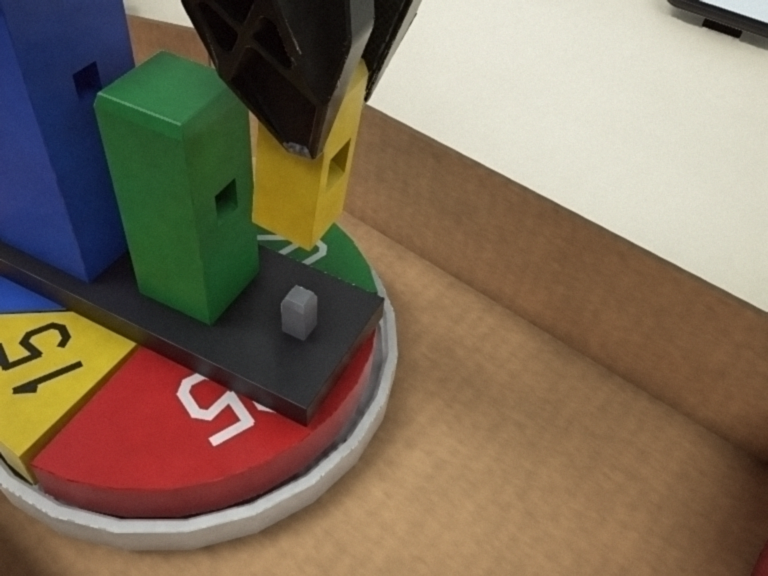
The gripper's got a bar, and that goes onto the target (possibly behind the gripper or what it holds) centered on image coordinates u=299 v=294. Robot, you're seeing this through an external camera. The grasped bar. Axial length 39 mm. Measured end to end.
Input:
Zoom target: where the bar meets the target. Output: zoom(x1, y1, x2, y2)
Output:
zoom(190, 100, 450, 360)
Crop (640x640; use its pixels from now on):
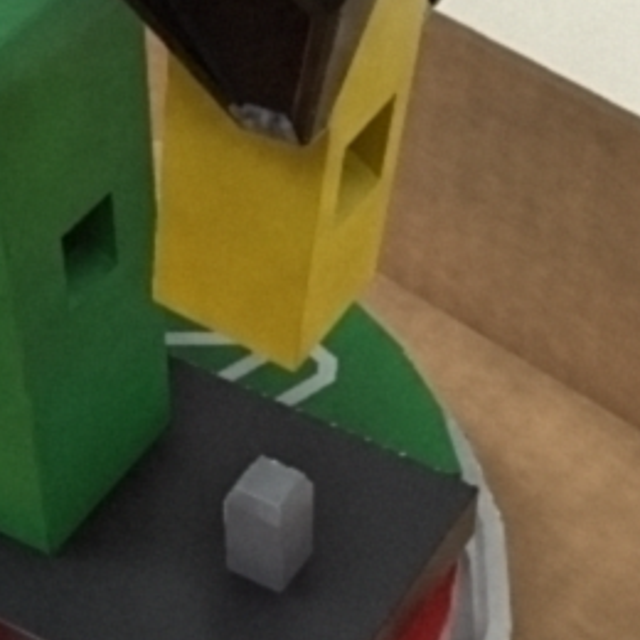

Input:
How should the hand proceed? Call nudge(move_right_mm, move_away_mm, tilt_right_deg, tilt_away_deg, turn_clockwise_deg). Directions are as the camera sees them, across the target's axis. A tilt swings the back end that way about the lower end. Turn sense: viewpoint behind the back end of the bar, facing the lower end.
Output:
nudge(0.2, 0.8, -5, 4, 1)

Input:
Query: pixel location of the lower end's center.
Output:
(265, 288)

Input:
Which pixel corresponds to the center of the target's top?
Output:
(269, 479)

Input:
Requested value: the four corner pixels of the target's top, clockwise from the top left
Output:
(259, 449), (310, 472), (279, 510), (227, 487)

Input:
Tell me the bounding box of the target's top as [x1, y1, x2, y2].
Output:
[227, 449, 310, 510]

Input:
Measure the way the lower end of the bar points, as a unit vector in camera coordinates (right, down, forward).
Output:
[-0.18, 0.62, 0.77]

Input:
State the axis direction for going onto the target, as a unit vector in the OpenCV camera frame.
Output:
[-0.08, 0.68, 0.73]

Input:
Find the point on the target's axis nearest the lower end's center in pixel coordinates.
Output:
(267, 282)

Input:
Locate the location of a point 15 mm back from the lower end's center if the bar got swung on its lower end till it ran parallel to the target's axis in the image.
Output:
(263, 148)

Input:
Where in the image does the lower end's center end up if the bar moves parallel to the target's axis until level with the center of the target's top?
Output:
(267, 485)

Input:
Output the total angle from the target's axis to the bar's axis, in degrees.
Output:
7 deg
